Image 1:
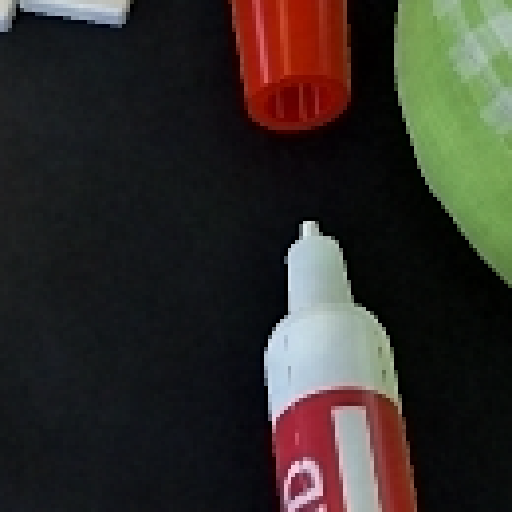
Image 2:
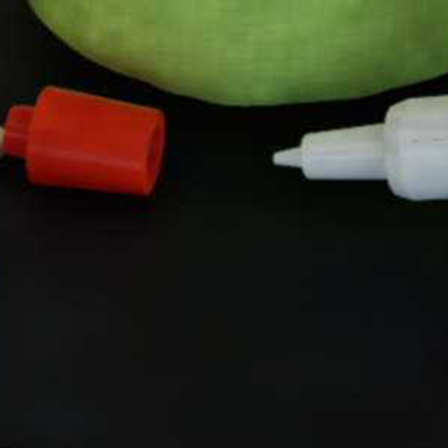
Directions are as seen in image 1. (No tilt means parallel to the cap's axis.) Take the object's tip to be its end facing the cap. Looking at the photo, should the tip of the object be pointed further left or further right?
It should be pointed further right.
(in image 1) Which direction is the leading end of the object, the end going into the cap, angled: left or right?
left
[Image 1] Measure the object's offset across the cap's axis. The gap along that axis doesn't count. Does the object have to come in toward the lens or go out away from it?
out
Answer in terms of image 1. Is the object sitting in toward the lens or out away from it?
in
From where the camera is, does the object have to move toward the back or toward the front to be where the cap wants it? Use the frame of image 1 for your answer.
back
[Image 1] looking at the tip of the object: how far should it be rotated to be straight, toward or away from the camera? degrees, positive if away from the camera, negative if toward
-16°
